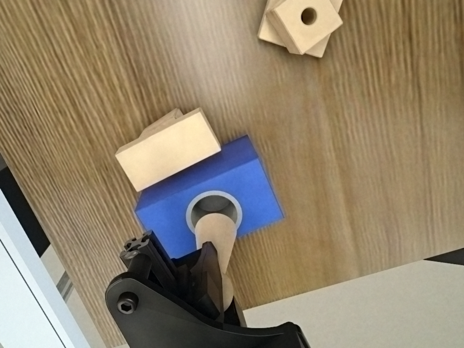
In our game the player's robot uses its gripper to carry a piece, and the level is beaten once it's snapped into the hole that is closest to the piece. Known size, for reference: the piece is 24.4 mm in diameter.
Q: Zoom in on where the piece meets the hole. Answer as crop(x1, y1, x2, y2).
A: crop(180, 170, 280, 270)
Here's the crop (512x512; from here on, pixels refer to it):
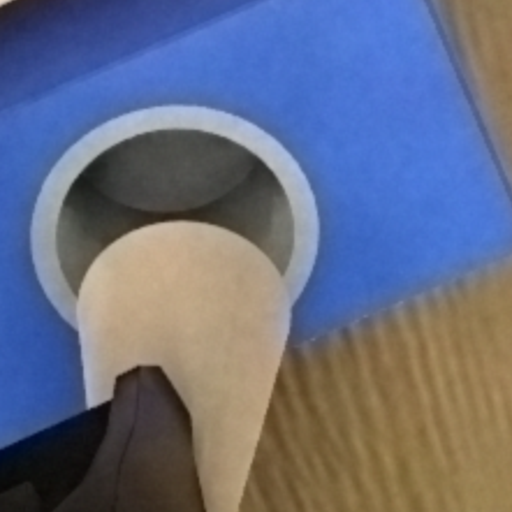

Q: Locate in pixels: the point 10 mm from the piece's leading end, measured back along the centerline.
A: (180, 362)

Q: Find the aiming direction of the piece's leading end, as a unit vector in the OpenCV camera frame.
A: [0.00, -0.41, 0.91]

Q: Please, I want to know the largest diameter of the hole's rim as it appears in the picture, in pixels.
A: 239

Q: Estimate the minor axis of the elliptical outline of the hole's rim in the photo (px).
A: 211

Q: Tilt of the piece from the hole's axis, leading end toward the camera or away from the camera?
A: toward

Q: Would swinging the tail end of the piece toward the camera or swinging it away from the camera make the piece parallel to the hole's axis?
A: toward

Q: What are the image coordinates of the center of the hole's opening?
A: (175, 237)

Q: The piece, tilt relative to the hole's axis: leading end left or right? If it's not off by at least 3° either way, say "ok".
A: right

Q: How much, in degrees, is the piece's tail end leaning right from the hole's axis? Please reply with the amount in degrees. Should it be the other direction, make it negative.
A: -5

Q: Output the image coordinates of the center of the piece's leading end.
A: (184, 311)

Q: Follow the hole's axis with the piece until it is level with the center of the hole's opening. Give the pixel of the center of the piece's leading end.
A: (178, 239)
